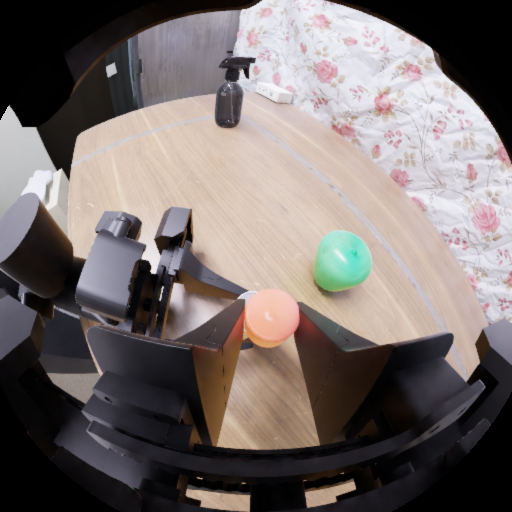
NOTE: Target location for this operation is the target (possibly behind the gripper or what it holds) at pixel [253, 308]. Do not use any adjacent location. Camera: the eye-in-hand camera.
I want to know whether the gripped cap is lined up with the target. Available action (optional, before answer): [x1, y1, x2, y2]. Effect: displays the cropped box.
[180, 260, 320, 400]
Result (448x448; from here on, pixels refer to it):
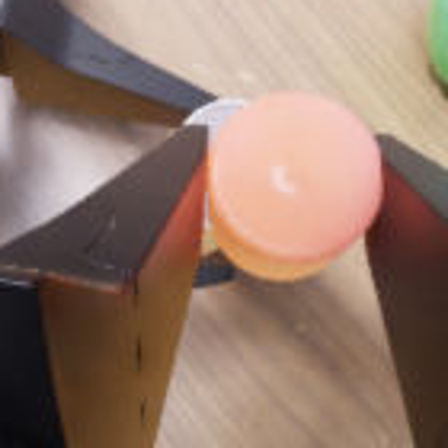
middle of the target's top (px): (235, 156)
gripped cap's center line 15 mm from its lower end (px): (290, 188)
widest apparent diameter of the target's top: 122 px
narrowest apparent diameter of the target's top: 114 px
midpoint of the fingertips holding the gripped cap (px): (272, 157)
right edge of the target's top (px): (295, 158)
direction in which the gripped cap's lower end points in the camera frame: [-0.03, 0.53, 0.85]
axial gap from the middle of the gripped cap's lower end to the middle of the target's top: 10 mm
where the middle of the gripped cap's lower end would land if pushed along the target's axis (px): (270, 215)
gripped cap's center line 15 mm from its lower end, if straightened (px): (302, 193)
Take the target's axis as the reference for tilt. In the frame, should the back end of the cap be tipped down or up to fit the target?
down
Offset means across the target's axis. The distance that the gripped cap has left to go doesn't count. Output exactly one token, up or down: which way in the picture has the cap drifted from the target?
down
